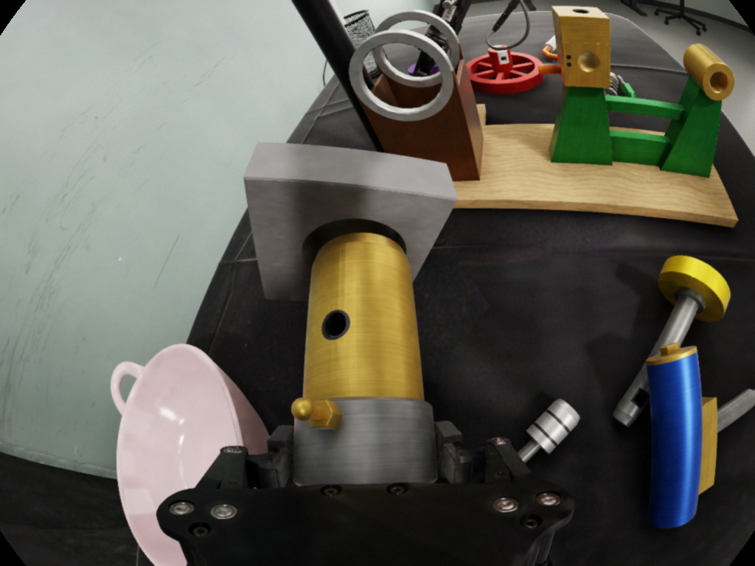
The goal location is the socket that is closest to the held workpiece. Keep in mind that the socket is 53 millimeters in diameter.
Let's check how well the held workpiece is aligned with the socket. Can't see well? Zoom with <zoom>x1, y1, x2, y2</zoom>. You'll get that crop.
<zoom>160, 100, 520, 460</zoom>
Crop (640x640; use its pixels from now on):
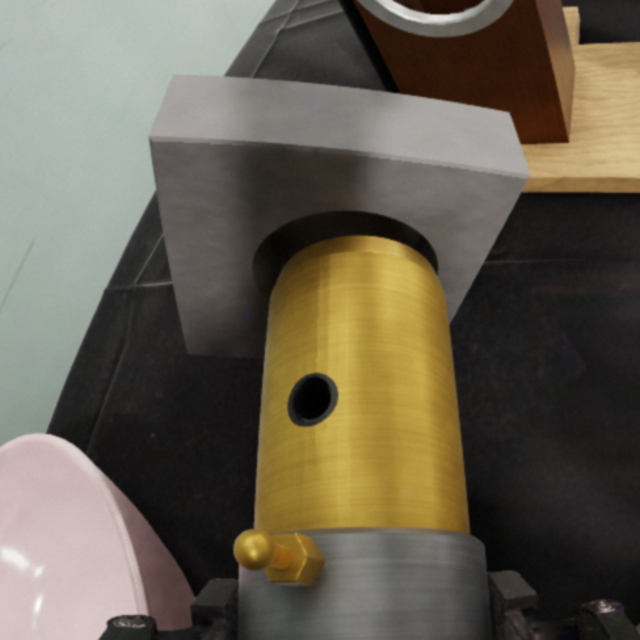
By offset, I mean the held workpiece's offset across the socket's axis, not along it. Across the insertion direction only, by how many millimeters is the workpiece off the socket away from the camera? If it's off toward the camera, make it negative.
+5.1 mm
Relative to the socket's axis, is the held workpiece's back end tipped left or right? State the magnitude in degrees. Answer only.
Left, 1°
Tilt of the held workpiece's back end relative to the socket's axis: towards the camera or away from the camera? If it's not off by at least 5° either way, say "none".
none
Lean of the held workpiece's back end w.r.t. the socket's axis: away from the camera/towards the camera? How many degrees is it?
Towards, 1°
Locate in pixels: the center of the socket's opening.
(345, 274)
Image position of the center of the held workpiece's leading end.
(357, 287)
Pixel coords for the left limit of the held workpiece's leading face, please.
(277, 288)
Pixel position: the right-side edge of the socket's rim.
(437, 273)
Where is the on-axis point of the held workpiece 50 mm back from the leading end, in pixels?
(360, 451)
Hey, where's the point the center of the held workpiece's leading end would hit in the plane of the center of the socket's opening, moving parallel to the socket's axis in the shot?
(357, 285)
